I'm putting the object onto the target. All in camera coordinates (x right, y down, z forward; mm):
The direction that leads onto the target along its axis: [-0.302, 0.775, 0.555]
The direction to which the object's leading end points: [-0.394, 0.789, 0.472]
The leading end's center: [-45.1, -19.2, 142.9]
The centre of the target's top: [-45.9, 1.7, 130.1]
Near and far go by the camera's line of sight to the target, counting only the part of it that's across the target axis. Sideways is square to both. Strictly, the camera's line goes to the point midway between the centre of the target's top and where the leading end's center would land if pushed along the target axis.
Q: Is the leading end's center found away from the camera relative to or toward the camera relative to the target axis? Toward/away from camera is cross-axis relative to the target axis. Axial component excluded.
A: away
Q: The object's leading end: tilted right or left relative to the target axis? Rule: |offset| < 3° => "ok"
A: left
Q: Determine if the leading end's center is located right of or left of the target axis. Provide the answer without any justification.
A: right
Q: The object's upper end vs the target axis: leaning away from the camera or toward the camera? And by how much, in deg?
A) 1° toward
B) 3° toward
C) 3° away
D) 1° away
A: C
